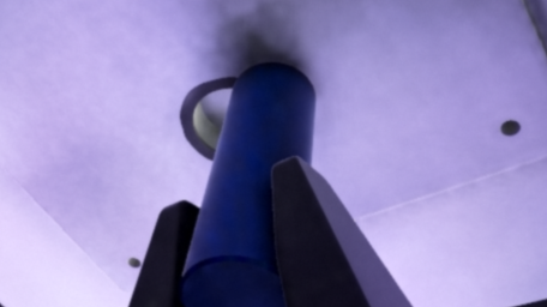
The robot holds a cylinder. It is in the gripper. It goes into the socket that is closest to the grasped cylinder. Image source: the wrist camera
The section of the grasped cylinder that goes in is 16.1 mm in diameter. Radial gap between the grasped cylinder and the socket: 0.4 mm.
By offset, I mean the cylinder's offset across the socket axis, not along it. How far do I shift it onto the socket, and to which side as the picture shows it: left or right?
6.3 mm to the left

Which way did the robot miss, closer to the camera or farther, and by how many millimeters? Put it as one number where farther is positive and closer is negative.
-8.5 mm

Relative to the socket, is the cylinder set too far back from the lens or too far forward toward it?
Too far forward toward the lens, 8.5 mm.

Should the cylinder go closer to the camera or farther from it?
Farther
